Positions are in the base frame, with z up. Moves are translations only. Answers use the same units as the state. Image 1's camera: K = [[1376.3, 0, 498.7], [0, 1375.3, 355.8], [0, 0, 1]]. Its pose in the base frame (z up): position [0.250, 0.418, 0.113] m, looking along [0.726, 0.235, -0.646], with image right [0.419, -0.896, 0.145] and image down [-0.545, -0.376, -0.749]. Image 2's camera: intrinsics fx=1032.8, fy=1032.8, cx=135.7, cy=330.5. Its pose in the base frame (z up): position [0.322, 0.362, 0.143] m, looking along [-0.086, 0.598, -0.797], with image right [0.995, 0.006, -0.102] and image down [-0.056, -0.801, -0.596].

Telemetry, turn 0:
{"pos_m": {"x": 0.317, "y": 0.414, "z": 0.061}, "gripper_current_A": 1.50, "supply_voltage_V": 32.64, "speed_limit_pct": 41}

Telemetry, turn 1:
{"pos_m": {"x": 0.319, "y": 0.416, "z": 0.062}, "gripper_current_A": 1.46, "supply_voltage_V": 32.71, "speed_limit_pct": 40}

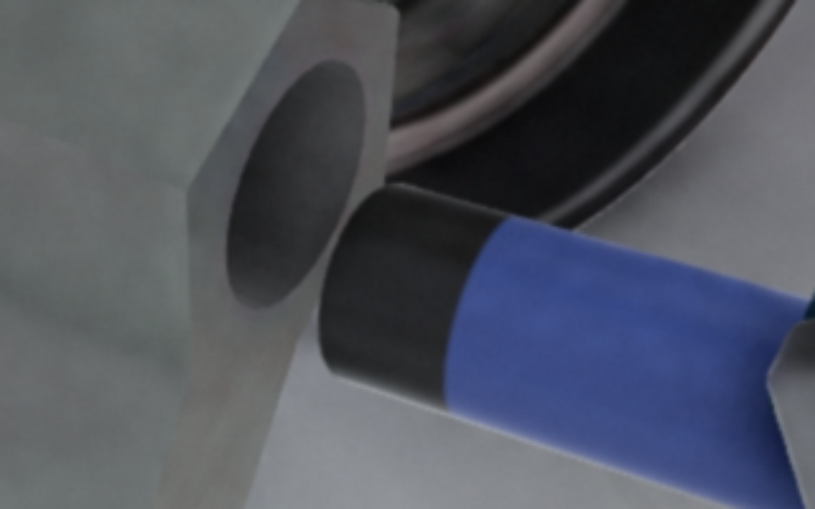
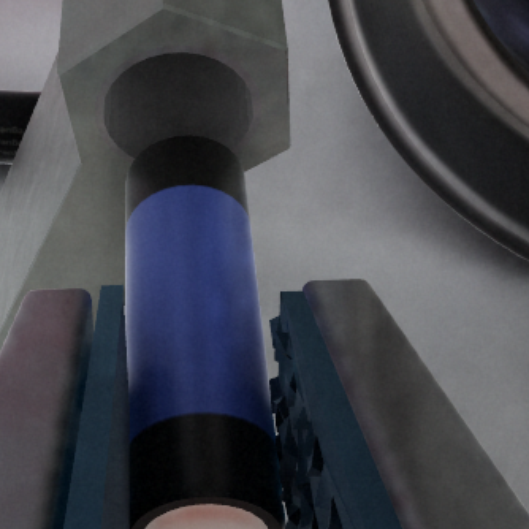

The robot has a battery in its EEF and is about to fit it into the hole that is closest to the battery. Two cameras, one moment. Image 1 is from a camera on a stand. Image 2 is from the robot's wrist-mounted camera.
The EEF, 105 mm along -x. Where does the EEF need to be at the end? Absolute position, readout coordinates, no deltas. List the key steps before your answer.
Now at {"x": 0.319, "y": 0.416, "z": 0.062}
Move by {"x": -0.105, "y": 0.000, "z": 0.000}
x: 0.319 - 0.105 = 0.214
y: 0.416 + 0.000 = 0.416
z: 0.062 + 0.000 = 0.062
Final answer: {"x": 0.214, "y": 0.416, "z": 0.062}
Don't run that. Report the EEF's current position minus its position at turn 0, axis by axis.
{"x": 0.002, "y": 0.002, "z": 0.001}
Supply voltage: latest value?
32.71 V
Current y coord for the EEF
0.416 m
